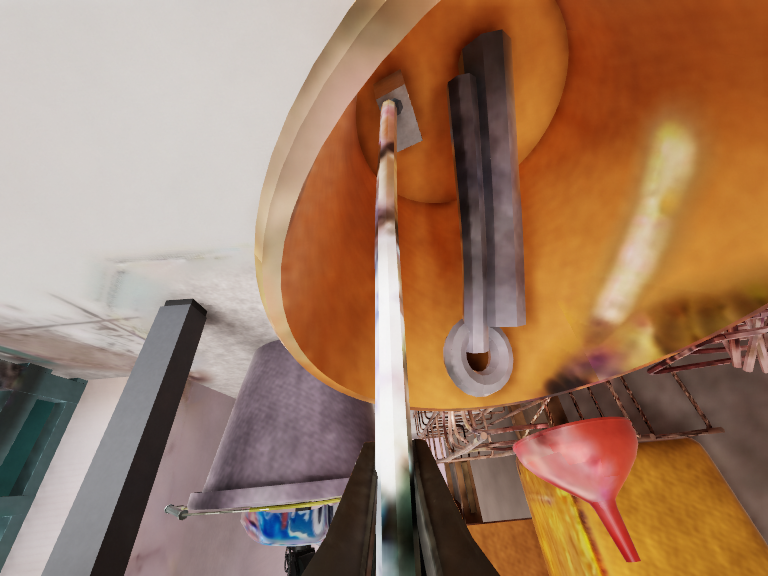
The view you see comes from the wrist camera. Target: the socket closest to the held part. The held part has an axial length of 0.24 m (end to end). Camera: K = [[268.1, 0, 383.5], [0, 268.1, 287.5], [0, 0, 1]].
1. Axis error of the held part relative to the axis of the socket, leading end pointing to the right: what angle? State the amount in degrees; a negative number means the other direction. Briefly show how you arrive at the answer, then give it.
Leading end at (388, 108)
50 mm back along its center line: (389, 151)
If it were straight, that would be at (397, 148)
The difference has a component of 7.8 px to the left
At about 1.8 px/mm, that's 7.8 / 1.8 = 4.3 mm
Its rear end leans asin(4.3 / 50) = 5° that way, so its leading end points to the right
So: 5
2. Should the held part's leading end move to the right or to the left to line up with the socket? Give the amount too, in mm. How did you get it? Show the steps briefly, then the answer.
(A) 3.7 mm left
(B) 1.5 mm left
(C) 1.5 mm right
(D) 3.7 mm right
Leading end at (388, 108), socket at (394, 107)
Gap along the axis ≈ 1.3 mm
Pushed straight in, it lands at (388, 107)
Its miss has a component of 5.6 px to the left
Scale that way ≈ 1.53 px/mm
Offset = 5.6 / 1.53 = 3.7 mm
So: D
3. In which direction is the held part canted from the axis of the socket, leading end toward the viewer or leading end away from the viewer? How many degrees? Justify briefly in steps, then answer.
If it were straight, the held part would be seen about 23° from end-on
It's seen about 24° from end-on
Its rear end leans 24 - 23 = 1° away from the viewer, so its leading end points toward the viewer
So: 1 deg toward
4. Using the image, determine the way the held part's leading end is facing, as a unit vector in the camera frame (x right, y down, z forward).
[0.00, -0.85, 0.53]
